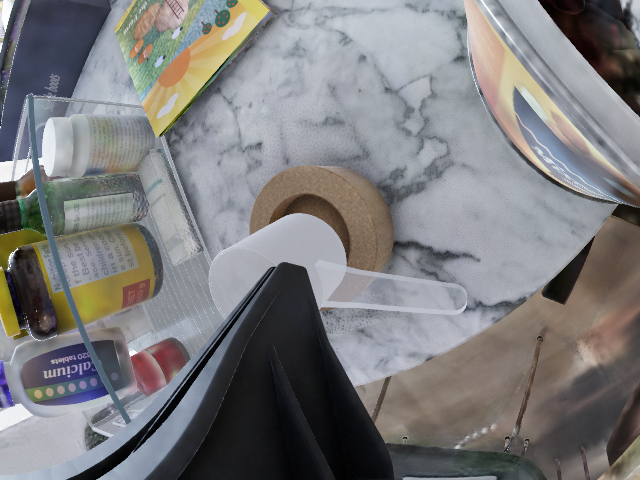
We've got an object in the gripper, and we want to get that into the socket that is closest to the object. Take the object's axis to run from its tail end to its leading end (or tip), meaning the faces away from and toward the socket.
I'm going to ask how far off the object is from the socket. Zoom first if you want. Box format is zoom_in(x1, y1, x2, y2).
zoom_in(220, 150, 440, 370)
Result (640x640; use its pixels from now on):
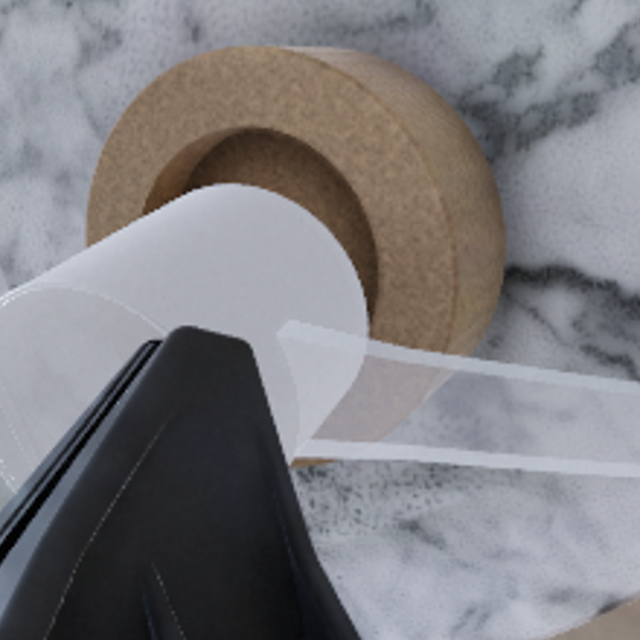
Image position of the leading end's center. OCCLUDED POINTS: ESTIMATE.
(254, 302)
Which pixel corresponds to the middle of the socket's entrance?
(249, 265)
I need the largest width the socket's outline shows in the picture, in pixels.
276 px
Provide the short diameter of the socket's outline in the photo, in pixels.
234 px
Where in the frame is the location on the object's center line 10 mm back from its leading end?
(226, 325)
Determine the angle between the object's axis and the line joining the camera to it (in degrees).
37 deg
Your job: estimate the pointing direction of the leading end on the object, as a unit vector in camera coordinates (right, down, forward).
[0.43, -0.35, 0.83]
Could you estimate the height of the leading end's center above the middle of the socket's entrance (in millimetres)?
5.4 mm
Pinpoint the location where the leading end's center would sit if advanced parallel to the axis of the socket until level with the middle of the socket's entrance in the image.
(269, 295)
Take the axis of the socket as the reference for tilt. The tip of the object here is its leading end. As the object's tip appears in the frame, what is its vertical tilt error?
Tip tilted up
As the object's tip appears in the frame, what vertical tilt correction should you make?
Tip tilted down
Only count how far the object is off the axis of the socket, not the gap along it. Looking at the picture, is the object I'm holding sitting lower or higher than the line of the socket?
lower
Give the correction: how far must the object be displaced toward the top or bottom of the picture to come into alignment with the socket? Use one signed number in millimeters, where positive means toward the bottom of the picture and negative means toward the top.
-6.5 mm
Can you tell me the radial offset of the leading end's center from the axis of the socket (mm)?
6.6 mm
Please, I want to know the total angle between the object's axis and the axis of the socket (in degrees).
10 deg
